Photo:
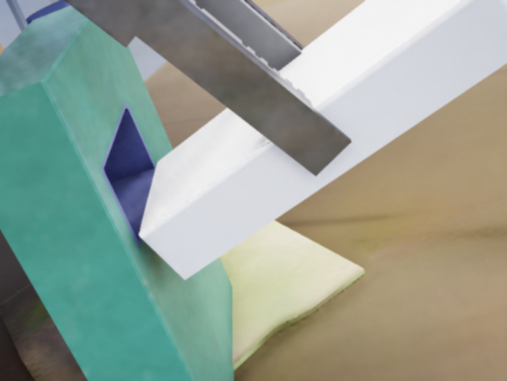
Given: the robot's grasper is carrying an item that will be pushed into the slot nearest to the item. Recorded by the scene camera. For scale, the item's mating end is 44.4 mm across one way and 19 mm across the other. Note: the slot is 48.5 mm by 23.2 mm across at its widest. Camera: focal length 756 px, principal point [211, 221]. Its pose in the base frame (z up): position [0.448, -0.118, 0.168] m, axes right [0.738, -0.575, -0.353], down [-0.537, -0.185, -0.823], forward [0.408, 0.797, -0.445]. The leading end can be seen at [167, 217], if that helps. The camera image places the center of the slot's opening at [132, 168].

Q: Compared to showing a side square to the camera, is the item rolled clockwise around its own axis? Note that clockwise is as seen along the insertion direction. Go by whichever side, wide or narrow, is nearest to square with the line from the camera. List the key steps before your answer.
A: Across its leading end, its midline runs from [146, 195] to [189, 238]
Square to the camera, that would run from [148, 191] to [186, 243]
So it's rolled about 21° anticlockwise
=> no
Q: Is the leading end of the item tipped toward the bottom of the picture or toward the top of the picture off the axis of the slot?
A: down
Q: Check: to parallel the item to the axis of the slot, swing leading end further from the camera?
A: no
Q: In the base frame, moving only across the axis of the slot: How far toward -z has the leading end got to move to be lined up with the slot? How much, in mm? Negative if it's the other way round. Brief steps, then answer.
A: Move toward the bottom of the picture ≈ -17.0 mm, along [-0.25, -0.31, -0.92]
Move further from the camera ≈ 0.4 mm, along [0.58, 0.71, -0.40]
z: -17.0 × -0.92 + 0.4 × -0.4 = 15.5 mm
=> -15.5
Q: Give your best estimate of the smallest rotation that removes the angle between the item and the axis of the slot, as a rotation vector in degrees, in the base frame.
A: [12, 15, 2]
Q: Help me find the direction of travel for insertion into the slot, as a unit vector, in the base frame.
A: [-0.77, 0.63, 0.00]
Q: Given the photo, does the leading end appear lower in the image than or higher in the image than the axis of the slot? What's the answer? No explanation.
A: lower
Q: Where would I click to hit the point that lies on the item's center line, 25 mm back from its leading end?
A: [233, 169]
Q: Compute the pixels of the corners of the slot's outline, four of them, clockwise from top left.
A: [126, 105], [154, 168], [138, 241], [103, 169]
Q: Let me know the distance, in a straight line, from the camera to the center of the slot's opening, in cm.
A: 22.6 cm
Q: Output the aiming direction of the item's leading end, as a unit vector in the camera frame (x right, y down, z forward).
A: [-0.76, 0.54, 0.36]
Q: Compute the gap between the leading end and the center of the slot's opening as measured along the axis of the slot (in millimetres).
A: 5.7 mm
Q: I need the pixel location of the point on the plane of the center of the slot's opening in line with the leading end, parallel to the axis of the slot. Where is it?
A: [150, 223]
